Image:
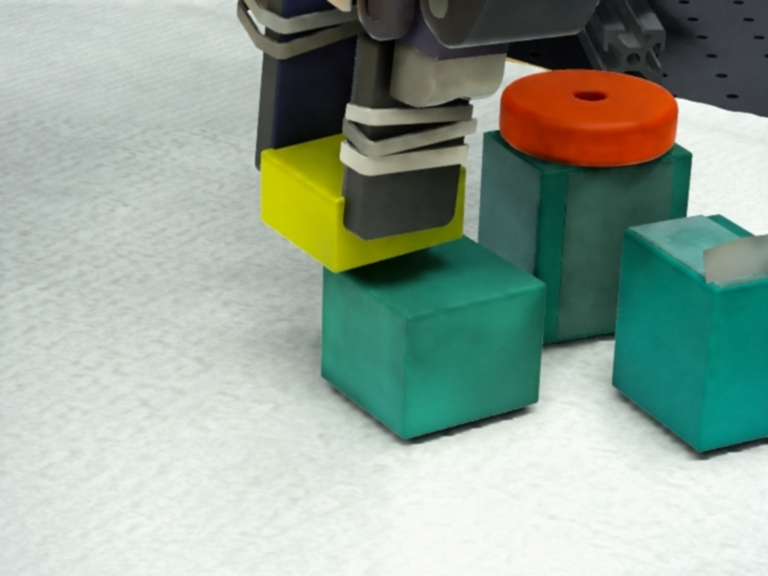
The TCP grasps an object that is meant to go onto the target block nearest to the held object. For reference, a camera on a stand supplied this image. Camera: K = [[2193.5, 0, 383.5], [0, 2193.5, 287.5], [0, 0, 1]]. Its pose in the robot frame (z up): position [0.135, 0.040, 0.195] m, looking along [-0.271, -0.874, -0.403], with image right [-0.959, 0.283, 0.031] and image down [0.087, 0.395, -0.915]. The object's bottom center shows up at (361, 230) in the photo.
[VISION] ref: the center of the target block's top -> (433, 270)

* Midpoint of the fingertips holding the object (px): (352, 197)
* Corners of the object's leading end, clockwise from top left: (258, 221), (386, 188), (464, 238), (333, 275)
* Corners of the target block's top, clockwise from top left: (320, 257), (457, 228), (549, 283), (408, 316)
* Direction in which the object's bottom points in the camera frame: [-0.03, 0.89, 0.46]
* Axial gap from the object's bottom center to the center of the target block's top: 5.9 mm
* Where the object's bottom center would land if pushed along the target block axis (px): (360, 258)
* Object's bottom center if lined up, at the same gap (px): (435, 241)

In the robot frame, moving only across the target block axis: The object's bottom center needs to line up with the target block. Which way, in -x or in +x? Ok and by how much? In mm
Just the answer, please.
-x, 12.1 mm

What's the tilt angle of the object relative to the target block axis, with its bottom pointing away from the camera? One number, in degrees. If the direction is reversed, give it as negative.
3

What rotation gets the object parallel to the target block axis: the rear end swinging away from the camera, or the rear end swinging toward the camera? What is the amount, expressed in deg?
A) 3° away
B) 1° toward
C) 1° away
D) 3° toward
A

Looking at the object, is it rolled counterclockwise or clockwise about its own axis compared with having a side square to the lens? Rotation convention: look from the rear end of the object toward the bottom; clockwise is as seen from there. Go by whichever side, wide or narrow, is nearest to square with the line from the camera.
Counterclockwise

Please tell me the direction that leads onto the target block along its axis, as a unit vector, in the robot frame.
[0.00, 0.00, -1.00]

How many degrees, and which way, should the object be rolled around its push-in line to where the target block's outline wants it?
2° clockwise.

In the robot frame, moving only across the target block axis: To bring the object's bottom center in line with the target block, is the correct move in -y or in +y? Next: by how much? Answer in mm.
+y, 8.5 mm

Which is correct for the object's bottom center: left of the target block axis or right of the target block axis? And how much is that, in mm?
Left, 14.1 mm

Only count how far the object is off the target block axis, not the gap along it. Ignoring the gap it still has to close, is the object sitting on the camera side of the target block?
No

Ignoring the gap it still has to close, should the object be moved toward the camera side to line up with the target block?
Yes

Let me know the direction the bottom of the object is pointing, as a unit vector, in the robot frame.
[-0.02, -0.06, -1.00]
